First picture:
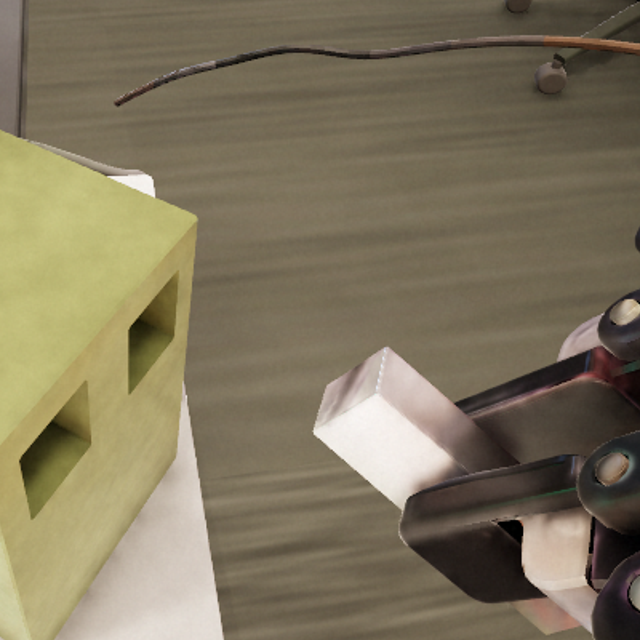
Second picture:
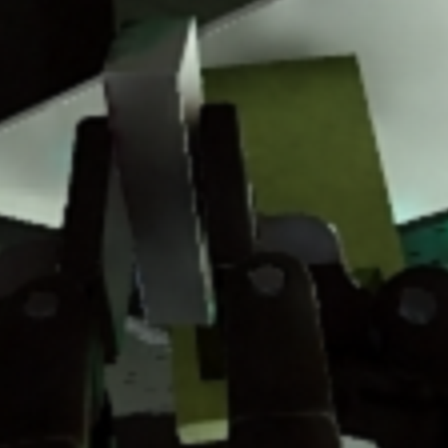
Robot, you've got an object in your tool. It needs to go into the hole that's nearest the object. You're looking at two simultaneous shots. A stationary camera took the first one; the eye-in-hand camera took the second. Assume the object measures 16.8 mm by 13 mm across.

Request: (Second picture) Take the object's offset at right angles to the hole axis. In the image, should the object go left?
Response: No

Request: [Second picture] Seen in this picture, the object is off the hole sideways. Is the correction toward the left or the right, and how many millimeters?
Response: Toward the right, 10.0 mm

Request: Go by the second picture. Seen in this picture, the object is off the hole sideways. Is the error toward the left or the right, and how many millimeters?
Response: Toward the left, 10.0 mm

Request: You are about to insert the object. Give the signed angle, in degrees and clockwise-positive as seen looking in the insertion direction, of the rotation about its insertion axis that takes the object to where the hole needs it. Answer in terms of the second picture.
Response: -12°

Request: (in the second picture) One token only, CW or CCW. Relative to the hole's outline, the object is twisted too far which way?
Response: CW

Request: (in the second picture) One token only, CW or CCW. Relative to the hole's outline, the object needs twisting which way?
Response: CCW

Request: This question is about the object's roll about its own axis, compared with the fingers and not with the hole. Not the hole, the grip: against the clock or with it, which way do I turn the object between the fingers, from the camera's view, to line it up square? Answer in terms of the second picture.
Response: against

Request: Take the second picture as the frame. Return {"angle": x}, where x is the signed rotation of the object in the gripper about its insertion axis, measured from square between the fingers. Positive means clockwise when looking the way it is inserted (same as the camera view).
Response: {"angle": 11}

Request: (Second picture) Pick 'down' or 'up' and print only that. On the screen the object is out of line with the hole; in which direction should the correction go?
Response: down

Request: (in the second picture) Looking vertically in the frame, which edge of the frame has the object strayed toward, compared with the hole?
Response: The top edge

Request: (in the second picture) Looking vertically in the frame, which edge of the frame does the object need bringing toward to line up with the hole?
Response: The bottom edge

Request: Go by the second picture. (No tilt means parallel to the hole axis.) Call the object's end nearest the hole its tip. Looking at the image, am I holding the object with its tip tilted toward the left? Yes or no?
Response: No

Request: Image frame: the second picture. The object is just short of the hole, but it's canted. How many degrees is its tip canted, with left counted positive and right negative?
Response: -5°

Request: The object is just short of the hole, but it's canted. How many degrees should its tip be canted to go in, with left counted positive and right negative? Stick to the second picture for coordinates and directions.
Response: +5°

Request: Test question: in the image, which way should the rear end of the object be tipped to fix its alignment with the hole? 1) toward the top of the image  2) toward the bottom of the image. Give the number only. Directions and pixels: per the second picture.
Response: 2
